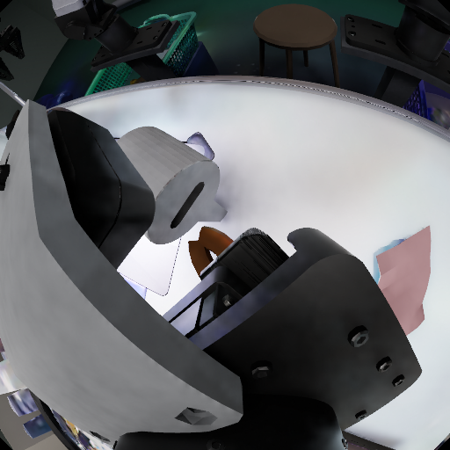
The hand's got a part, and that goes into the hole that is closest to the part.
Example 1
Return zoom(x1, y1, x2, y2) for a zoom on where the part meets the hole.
zoom(120, 160, 240, 280)
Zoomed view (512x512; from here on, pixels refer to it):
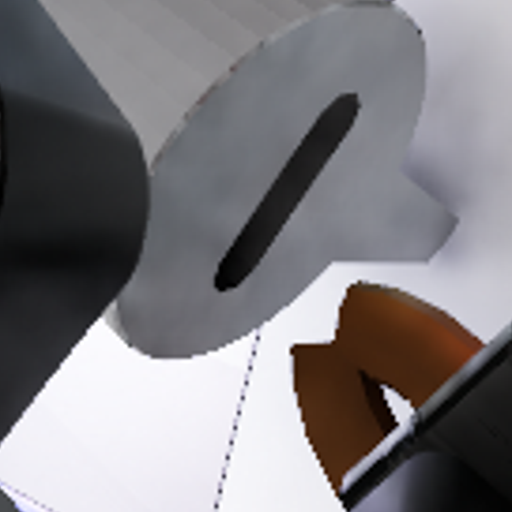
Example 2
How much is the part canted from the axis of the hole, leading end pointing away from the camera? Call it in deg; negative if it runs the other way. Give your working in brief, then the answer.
Leading end at (326, 314)
10 mm back along its center line: (362, 360)
If it were straight, that would be at (371, 352)
The difference has a component of 0.8 px nearer to the camera
At about 1.87 px/mm, that's 0.8 / 1.87 = 0.4 mm
Its rear end leans asin(0.4 / 10) = 2° that way, so its leading end points further from the camera
So: +2
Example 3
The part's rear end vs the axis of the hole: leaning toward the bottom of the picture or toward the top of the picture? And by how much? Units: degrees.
down, 11°
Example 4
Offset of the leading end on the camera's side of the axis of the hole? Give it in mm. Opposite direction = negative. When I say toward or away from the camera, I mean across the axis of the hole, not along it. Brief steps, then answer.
Leading end at (326, 314), hole at (286, 194)
Gap along the axis ≈ 12.4 mm
Pushed straight in, it lands at (272, 268)
Its miss has a component of 37.5 px further from the camera
Scale that way ≈ 2.76 px/mm
Offset = 37.5 / 2.76 = 13.6 mm
So: -13.6
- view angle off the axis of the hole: 63°
